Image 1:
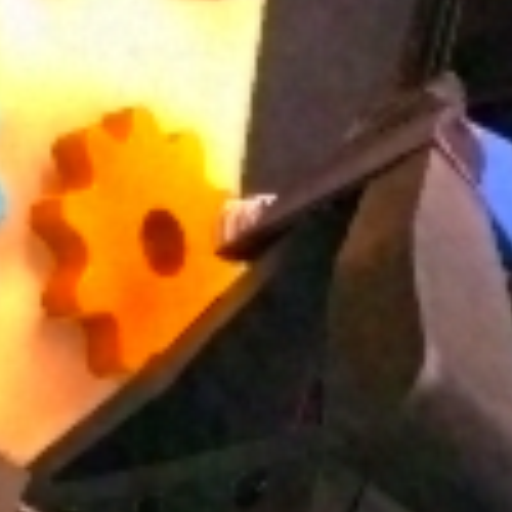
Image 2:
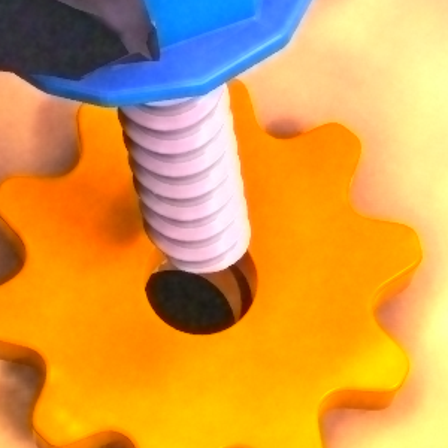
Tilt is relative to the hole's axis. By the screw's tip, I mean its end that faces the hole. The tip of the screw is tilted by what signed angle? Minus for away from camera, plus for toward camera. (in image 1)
-17°
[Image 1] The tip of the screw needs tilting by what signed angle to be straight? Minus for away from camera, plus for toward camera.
+17°
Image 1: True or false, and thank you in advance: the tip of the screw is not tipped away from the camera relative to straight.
False
